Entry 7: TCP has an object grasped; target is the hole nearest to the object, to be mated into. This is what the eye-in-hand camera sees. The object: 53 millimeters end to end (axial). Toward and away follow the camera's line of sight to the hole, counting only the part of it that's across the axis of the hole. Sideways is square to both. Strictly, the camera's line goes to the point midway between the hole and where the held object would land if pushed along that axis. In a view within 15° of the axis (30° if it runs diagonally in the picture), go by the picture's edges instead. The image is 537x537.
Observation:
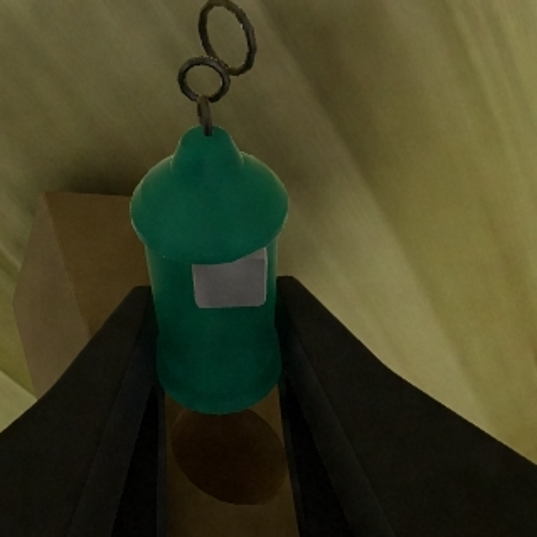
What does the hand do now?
Tilt the object's tail end 19° right and 18° away from the camera, pivoting on its leading end. Shift the object 10.2 mm right and 5.7 mm away from the camera. Then guide it straight in.
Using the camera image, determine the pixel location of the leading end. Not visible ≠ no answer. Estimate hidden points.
(219, 361)
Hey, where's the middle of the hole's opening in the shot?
(232, 451)
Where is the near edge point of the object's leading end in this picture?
(189, 410)
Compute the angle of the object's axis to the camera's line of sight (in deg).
36
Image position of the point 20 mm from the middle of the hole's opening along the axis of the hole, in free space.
(283, 385)
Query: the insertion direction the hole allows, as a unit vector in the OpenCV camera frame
[-0.42, 0.73, 0.54]
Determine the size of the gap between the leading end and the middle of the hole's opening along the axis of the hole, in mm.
21.8
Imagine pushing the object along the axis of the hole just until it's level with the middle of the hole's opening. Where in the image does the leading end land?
(170, 438)
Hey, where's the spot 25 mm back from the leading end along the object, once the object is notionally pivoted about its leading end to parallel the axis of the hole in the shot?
(296, 236)
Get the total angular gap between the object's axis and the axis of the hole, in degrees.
26
